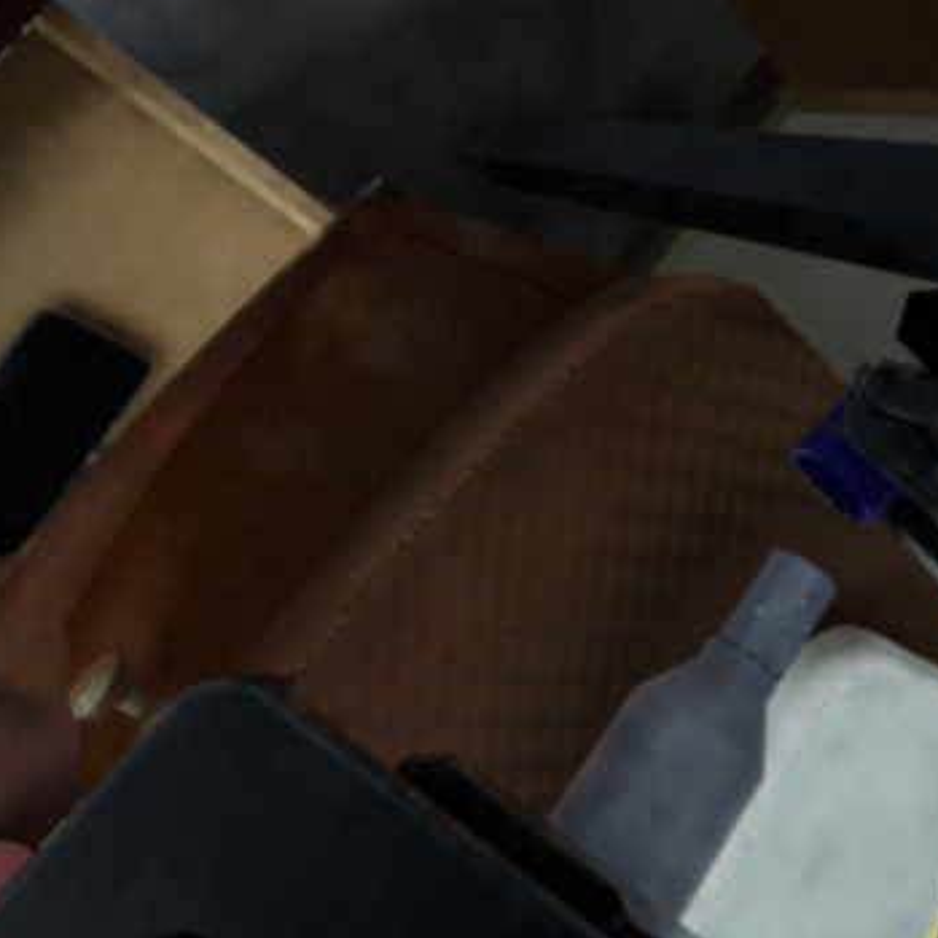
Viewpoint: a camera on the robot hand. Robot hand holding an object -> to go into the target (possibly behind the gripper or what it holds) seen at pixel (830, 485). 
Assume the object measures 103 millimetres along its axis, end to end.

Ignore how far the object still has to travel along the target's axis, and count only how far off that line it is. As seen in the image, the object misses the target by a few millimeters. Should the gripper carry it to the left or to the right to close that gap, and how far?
To the left, 6.6 mm
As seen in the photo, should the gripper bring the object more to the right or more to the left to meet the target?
It should bring it more to the left.
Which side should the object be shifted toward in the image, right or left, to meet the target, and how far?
Left, 6.6 mm
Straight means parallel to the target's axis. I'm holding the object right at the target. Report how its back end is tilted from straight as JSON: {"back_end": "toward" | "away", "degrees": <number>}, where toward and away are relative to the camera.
{"back_end": "toward", "degrees": 4}
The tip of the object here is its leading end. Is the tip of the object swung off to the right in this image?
No.
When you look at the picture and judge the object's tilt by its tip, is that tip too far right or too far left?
The tip is too far left.
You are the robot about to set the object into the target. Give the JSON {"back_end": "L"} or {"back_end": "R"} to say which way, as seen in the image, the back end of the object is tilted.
{"back_end": "R"}
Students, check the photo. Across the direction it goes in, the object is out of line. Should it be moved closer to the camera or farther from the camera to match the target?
Closer
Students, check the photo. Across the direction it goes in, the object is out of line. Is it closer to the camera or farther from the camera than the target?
Farther
